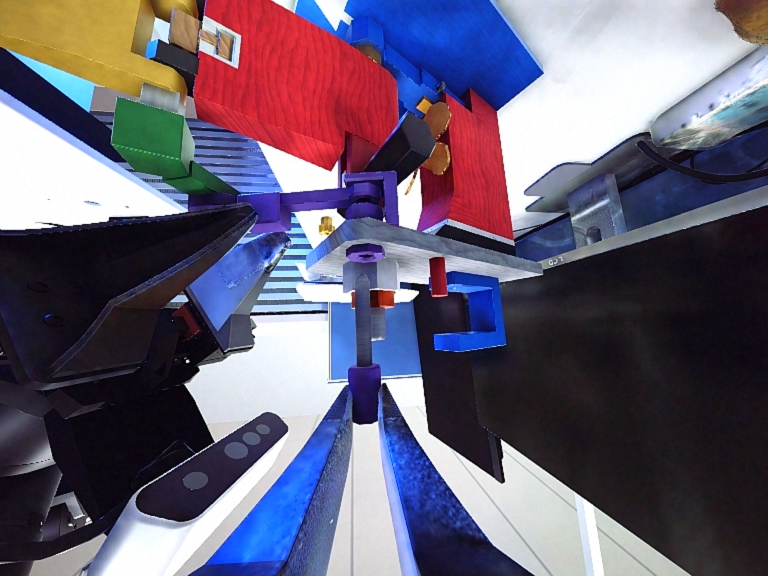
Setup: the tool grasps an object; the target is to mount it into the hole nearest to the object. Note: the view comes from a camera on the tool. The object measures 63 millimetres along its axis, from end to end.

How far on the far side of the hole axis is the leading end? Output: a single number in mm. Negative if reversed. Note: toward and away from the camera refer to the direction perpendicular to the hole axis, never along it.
-5
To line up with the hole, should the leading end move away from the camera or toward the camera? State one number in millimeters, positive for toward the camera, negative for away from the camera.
-5
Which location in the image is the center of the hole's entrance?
[365, 257]
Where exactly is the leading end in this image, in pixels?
[361, 274]
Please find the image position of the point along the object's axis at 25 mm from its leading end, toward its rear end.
[363, 328]
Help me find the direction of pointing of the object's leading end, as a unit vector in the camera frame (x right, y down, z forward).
[-0.05, -0.99, 0.15]
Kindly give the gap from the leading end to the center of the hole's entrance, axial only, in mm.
9 mm
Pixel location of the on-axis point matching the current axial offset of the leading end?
[366, 276]
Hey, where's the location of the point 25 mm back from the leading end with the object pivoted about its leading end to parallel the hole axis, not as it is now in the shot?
[362, 328]
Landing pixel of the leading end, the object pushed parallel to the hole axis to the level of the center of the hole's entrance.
[361, 254]
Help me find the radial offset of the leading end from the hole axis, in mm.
5 mm
